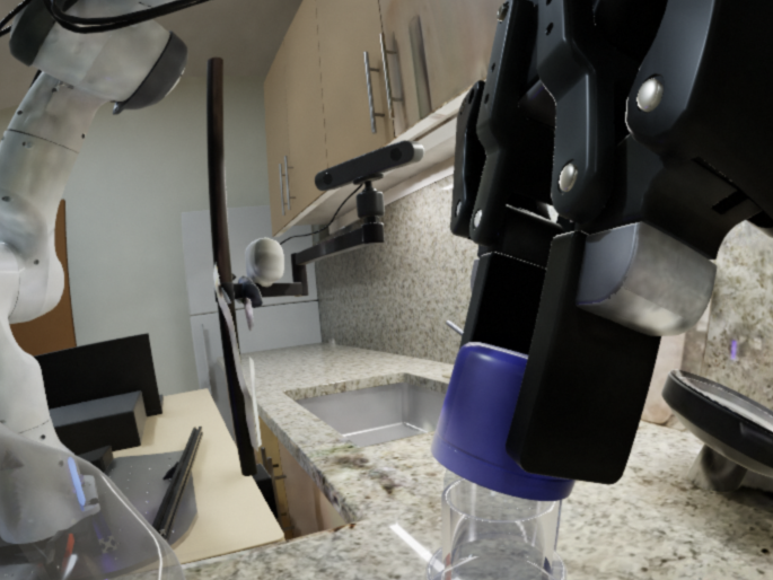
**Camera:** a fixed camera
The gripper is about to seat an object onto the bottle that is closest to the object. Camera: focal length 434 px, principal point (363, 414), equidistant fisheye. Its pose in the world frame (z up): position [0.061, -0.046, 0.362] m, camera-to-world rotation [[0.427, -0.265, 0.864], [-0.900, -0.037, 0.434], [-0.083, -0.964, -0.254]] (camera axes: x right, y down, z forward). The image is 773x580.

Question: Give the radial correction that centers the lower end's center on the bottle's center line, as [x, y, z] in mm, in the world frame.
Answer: [0.0, -0.1, 0.0]
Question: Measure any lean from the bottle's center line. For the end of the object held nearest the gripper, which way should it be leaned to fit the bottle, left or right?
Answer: left
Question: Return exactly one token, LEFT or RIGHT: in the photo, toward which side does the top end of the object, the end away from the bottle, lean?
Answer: RIGHT
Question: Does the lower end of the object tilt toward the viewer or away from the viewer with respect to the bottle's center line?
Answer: toward
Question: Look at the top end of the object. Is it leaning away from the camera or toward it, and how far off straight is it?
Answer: Away from the camera, 6 degrees
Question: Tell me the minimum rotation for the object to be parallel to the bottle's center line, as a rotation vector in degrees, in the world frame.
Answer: [-15, -8, 0]
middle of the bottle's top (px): (500, 495)
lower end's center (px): (501, 468)
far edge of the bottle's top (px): (501, 471)
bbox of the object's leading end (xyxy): [429, 441, 570, 502]
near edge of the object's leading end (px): (502, 494)
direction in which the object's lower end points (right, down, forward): [-0.22, 0.95, 0.24]
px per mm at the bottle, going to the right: 4.7
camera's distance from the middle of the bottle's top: 9.3 cm
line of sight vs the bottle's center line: 64°
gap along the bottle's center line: 0.006 m
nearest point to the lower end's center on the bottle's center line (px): (501, 468)
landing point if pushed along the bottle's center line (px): (500, 495)
